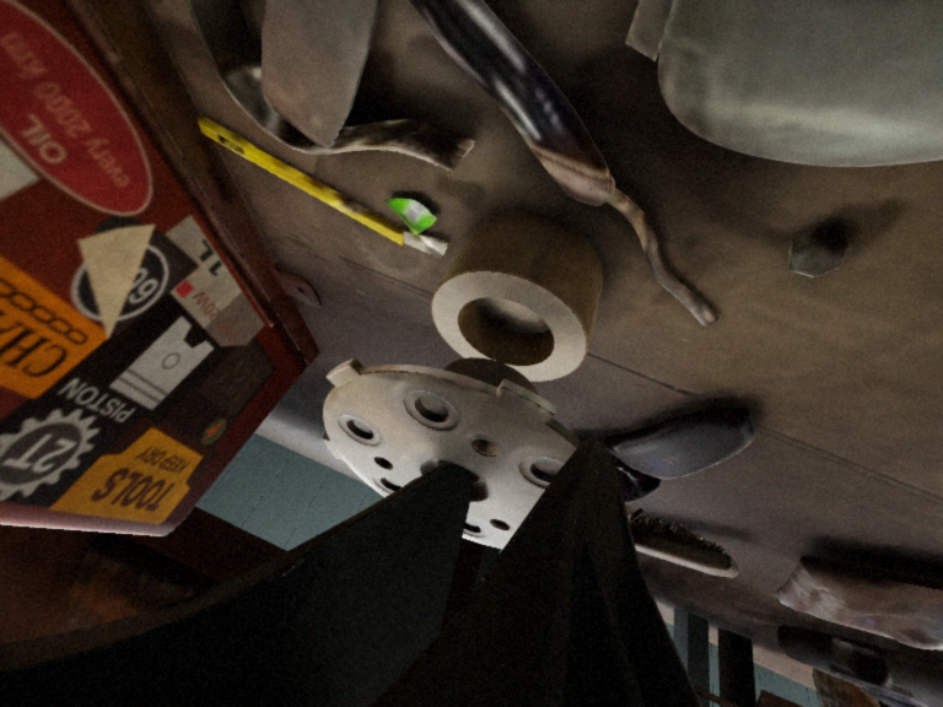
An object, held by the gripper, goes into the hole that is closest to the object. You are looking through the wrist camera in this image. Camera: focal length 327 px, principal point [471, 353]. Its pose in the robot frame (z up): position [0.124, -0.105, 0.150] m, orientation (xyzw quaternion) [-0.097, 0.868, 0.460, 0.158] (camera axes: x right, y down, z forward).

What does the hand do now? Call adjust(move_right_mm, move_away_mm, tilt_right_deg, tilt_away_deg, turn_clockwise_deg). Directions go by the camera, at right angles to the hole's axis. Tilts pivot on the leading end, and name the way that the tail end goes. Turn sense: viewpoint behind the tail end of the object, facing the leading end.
adjust(-4.1, 3.1, 0, 13, 0)

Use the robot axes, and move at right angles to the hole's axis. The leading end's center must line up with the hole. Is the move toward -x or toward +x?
+x

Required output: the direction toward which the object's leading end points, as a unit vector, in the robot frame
[0.02, 0.22, -0.97]

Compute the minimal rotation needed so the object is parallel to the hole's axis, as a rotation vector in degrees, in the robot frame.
[-13, 1, 0]

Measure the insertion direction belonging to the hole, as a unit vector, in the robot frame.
[0.00, 0.00, -1.00]
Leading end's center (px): [487, 396]
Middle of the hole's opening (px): [504, 335]
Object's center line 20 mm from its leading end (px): [473, 432]
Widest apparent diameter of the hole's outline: 101 px
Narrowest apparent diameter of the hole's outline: 62 px
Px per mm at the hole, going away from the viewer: 1.2
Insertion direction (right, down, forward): [0.36, -0.77, 0.53]
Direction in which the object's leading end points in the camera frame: [0.33, -0.63, 0.70]

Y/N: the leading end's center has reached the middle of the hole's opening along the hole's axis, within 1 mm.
No
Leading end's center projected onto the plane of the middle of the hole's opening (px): [512, 334]
